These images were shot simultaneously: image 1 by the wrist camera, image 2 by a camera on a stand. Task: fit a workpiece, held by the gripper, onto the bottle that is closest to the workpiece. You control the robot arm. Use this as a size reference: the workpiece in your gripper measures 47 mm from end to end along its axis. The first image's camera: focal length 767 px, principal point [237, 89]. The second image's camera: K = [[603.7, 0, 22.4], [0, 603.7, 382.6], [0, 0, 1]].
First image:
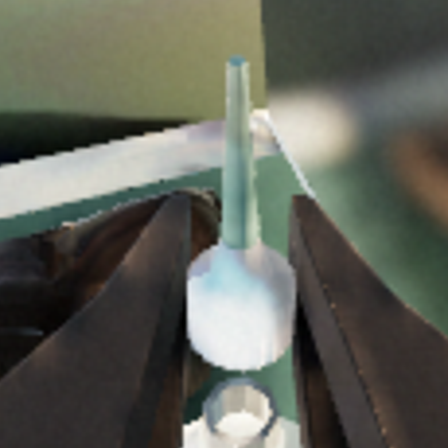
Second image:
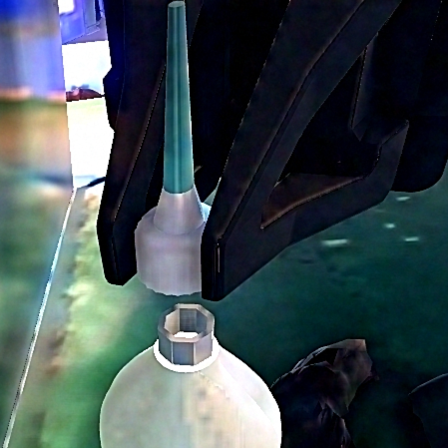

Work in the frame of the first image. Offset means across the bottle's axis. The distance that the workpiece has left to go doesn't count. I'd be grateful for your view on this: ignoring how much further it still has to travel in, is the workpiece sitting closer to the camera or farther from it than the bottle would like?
farther
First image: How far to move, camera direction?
3 mm toward the camera.
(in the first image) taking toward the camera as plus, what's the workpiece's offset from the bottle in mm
-3 mm
